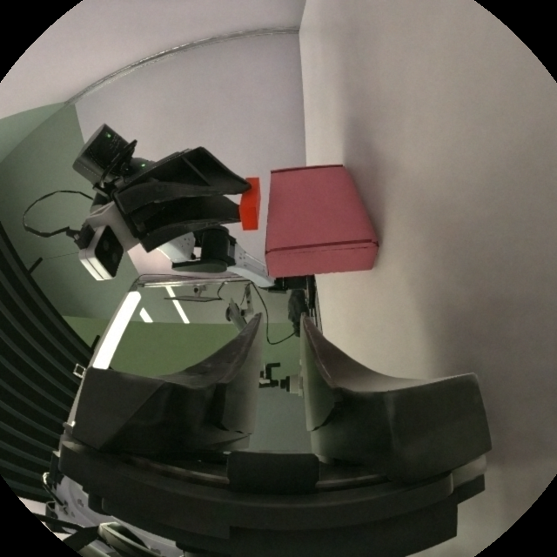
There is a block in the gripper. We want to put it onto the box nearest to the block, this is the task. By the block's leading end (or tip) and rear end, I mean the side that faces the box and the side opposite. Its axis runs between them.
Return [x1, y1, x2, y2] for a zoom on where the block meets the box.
[140, 110, 380, 350]
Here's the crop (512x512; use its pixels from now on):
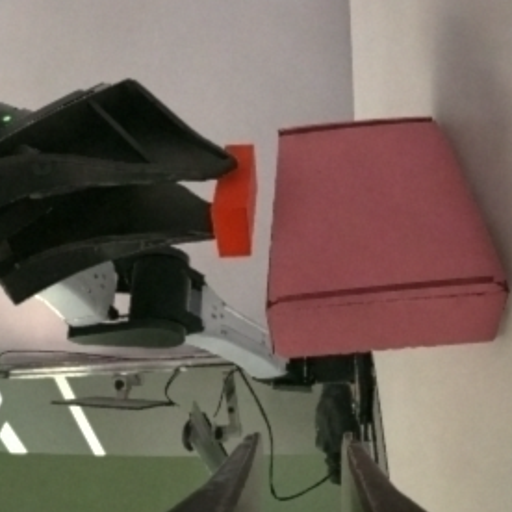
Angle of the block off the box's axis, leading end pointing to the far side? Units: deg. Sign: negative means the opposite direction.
2
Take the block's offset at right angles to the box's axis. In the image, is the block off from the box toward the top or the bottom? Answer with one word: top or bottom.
top
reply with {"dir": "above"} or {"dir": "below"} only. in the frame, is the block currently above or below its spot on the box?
{"dir": "above"}
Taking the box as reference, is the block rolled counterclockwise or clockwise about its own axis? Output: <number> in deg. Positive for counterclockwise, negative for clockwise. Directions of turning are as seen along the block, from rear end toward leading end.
0
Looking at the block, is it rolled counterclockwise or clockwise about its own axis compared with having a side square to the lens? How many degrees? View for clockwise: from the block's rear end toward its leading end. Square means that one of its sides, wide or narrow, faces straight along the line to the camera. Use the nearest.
clockwise, 35°
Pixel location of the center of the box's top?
(276, 224)
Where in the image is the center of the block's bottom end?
(252, 196)
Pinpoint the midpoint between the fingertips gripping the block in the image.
(214, 210)
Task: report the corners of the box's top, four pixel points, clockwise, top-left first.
(277, 131), (282, 172), (274, 357), (266, 310)
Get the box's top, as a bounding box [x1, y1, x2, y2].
[266, 131, 282, 357]
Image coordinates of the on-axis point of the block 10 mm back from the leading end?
(229, 197)
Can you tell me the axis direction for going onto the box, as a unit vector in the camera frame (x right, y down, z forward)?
[1.00, -0.04, -0.06]
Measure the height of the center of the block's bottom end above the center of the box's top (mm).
9 mm
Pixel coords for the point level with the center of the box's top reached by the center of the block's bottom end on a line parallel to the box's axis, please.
(273, 195)
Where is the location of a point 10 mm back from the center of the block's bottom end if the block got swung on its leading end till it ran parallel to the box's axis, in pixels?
(229, 198)
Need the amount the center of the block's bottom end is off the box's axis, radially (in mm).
13 mm
